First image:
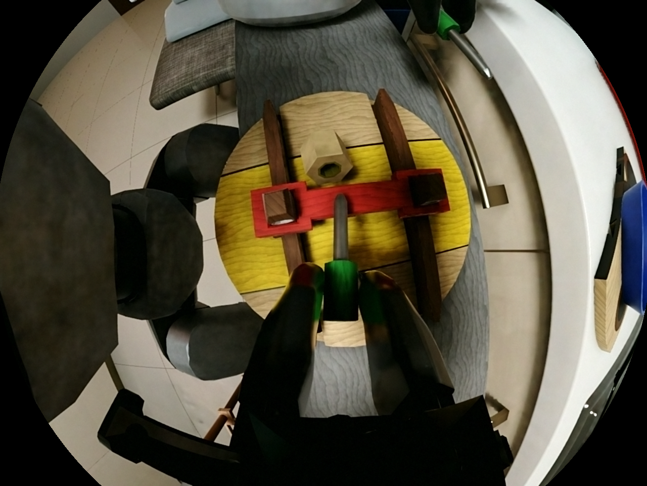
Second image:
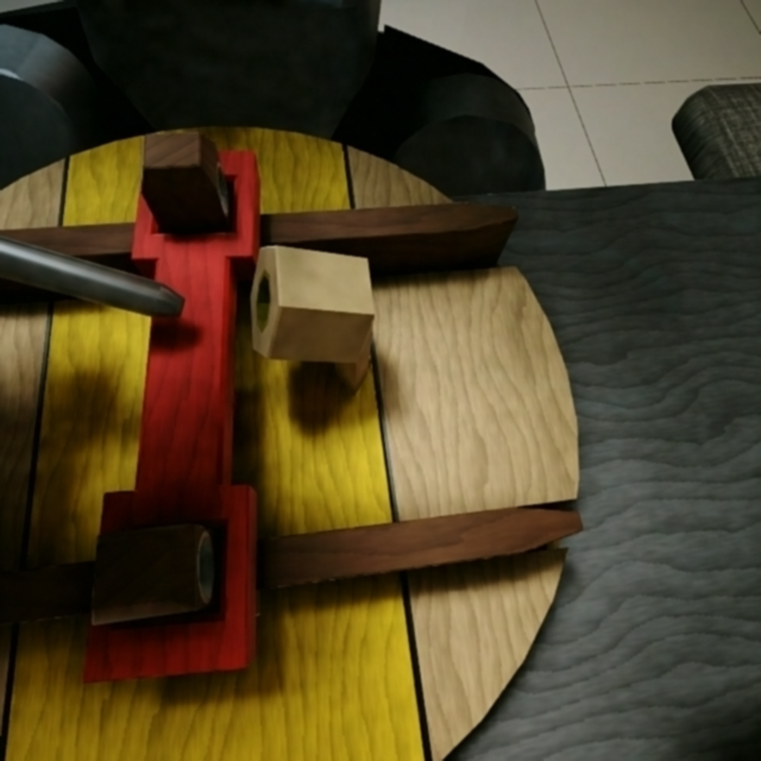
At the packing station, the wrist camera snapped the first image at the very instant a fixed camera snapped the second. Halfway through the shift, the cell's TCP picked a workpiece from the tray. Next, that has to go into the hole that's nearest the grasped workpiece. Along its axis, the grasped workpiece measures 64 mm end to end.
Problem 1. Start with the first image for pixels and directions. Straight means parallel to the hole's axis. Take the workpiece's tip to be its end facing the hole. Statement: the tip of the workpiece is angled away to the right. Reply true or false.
true
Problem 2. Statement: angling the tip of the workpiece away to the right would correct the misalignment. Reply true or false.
false
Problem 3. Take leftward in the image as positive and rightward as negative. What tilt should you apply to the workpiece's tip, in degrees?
13°
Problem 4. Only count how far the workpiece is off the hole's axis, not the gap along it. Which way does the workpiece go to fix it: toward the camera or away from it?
Toward the camera, 2.6 mm.
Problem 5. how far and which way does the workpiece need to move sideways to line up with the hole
1.5 mm left
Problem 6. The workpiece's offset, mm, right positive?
1.5 mm
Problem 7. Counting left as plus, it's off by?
-1.5 mm
